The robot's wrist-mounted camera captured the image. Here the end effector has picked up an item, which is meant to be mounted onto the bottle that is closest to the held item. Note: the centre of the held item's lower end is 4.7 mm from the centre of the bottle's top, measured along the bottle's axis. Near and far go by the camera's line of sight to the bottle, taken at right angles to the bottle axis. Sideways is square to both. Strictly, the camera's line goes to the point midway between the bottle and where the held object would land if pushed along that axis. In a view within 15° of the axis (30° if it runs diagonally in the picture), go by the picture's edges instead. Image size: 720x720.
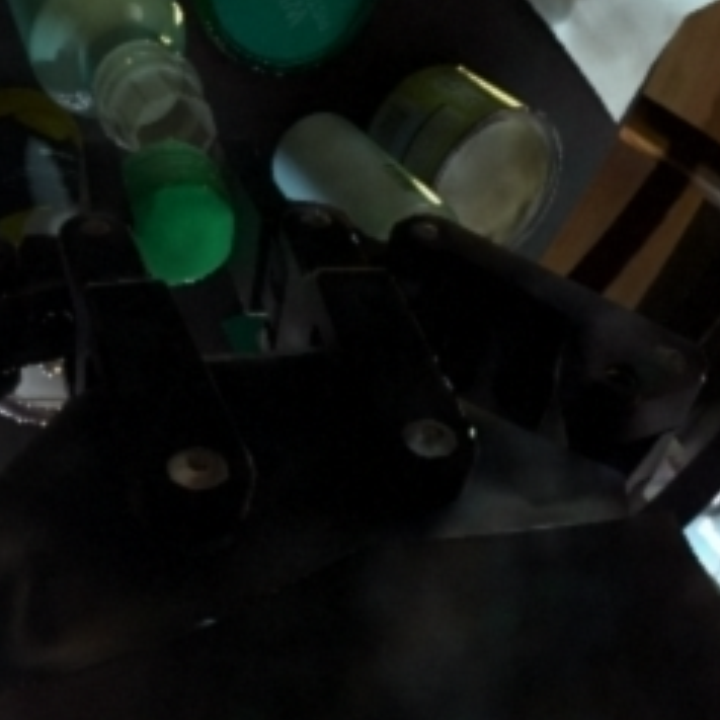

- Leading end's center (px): (165, 191)
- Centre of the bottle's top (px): (173, 134)
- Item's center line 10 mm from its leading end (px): (172, 212)
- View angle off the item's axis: 28°
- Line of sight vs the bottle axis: 30°
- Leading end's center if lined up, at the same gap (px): (180, 143)
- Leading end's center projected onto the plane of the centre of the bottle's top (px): (160, 181)
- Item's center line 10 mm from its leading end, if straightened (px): (178, 213)
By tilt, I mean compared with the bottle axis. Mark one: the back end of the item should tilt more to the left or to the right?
right
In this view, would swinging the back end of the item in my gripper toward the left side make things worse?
Yes
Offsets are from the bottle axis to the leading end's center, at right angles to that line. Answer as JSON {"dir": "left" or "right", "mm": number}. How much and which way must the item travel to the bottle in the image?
{"dir": "right", "mm": 8.3}
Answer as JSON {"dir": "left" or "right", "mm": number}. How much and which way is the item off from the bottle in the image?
{"dir": "left", "mm": 8.3}
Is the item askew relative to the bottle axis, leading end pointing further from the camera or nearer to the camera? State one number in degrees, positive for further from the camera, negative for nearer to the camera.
+6
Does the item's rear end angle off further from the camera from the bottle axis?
No
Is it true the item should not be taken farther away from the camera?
Yes
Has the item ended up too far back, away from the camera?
Yes
